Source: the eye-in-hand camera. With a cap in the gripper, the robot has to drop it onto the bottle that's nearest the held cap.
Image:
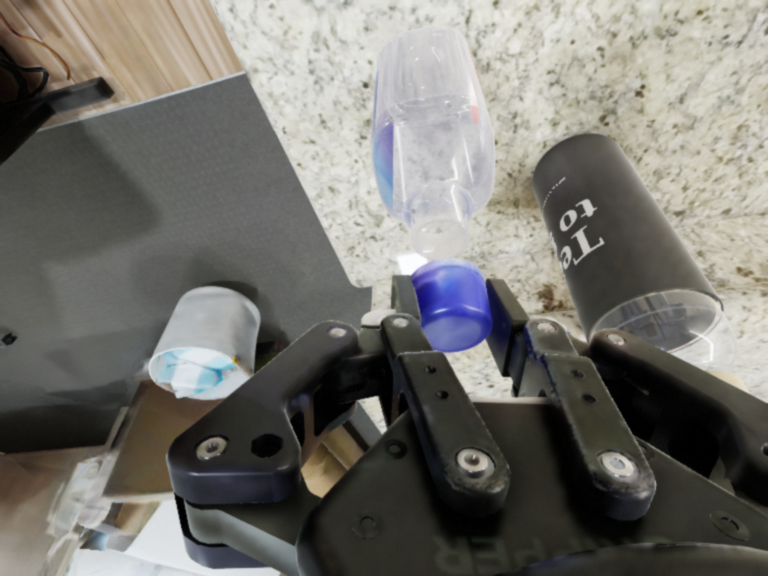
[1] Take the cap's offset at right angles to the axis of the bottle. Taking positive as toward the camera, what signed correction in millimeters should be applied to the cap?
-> +2 mm
